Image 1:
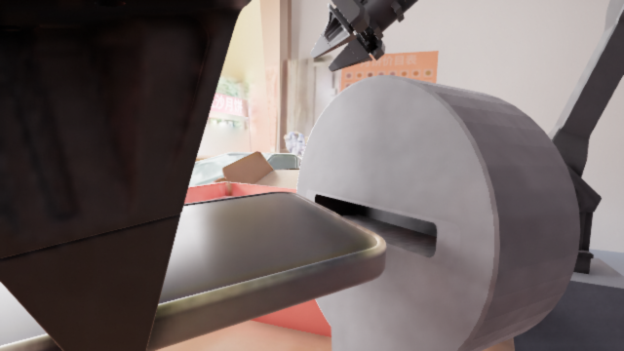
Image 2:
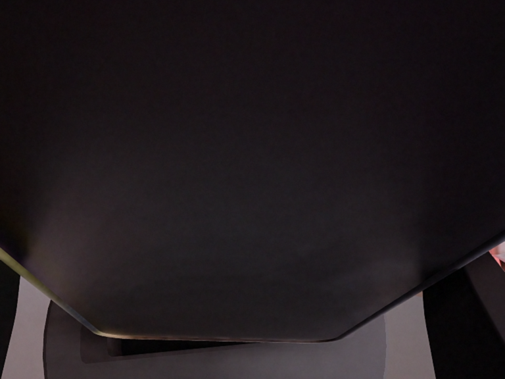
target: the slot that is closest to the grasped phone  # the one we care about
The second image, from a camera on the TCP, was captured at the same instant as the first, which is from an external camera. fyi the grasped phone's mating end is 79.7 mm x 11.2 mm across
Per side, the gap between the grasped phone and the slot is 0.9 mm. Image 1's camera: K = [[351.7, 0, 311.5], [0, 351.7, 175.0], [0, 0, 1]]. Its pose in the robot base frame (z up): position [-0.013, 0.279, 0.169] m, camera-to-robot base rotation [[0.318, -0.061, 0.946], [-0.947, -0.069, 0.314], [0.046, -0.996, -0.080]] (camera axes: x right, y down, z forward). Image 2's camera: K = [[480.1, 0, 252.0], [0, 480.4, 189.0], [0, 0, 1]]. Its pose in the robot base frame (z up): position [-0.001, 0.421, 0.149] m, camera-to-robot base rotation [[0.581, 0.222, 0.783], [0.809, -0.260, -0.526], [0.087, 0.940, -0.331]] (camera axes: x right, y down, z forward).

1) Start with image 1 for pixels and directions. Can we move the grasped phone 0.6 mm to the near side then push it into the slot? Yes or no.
No. That move goes the wrong way. Tilt the grasped phone's rear end 5.6 deg toward the top of the picture and 2.2 deg to the near side, pivoting on its leading end. Roll it 6.6 deg counterclockwise, as seen from its rear end. Shift the grasped phone 0.6 mm to the far side. Then push it straight in.
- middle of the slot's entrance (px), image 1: (361, 219)
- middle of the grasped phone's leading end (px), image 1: (333, 221)
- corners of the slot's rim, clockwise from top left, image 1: (314, 193), (437, 223), (435, 260), (313, 217)
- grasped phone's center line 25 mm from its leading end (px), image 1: (280, 232)
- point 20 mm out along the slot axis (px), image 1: (324, 222)
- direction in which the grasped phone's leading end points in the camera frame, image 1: [0.86, -0.10, 0.50]
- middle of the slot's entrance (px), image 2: (221, 327)
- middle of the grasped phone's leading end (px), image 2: (220, 325)
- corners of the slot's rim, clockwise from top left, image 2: (107, 319), (327, 300), (332, 335), (107, 357)
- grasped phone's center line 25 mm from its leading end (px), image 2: (222, 309)
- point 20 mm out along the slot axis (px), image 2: (222, 323)
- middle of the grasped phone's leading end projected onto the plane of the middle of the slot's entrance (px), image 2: (219, 328)
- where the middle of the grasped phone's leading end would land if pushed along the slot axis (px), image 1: (362, 219)

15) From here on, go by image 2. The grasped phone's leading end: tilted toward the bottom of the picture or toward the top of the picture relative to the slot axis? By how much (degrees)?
6.0 deg down

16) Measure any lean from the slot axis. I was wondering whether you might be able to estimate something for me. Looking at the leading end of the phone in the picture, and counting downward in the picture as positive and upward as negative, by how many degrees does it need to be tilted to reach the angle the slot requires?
-6.0°
